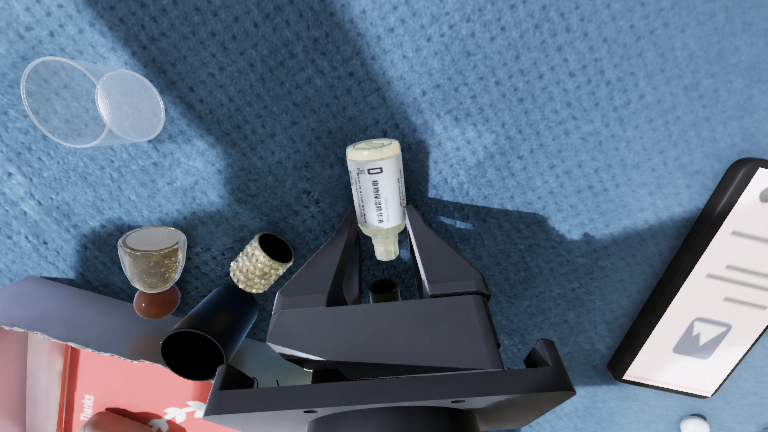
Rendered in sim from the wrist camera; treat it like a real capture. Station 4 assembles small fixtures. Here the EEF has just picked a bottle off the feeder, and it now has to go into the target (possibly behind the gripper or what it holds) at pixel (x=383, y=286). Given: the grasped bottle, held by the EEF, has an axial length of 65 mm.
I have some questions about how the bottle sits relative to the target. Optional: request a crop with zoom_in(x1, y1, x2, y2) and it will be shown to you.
zoom_in(280, 160, 460, 340)
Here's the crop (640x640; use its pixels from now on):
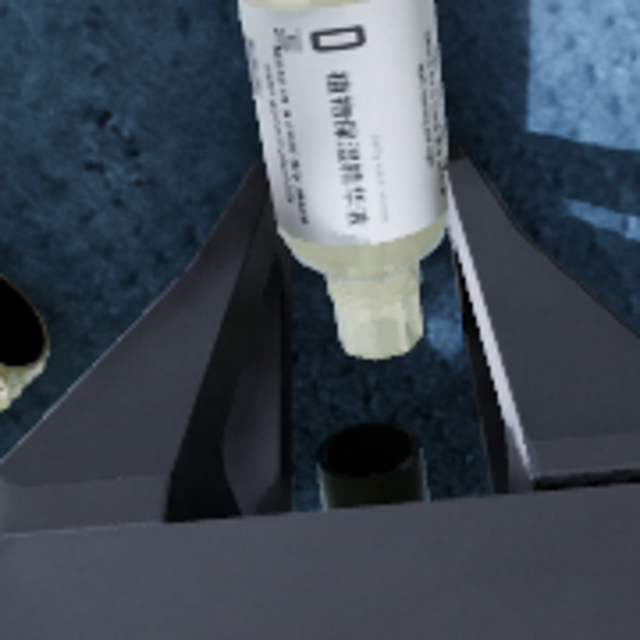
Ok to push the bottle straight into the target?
Not yet. Swing the bottle's back end 7° further from the camera, pivoting on its leading end. Shift the bottle 4.6 mm to the left and 1.7 mm nearer to the camera. Then push it straight in.
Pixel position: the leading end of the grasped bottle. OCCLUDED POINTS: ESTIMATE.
(381, 335)
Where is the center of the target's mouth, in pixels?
(368, 449)
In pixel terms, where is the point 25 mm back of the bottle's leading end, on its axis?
(362, 199)
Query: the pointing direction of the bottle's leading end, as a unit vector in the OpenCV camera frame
[0.12, 0.90, 0.42]
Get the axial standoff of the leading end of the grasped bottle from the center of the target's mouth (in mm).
19.8
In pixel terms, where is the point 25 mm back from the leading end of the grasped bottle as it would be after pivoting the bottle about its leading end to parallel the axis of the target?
(362, 192)
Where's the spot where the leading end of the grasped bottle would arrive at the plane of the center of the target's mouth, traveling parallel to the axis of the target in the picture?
(394, 440)
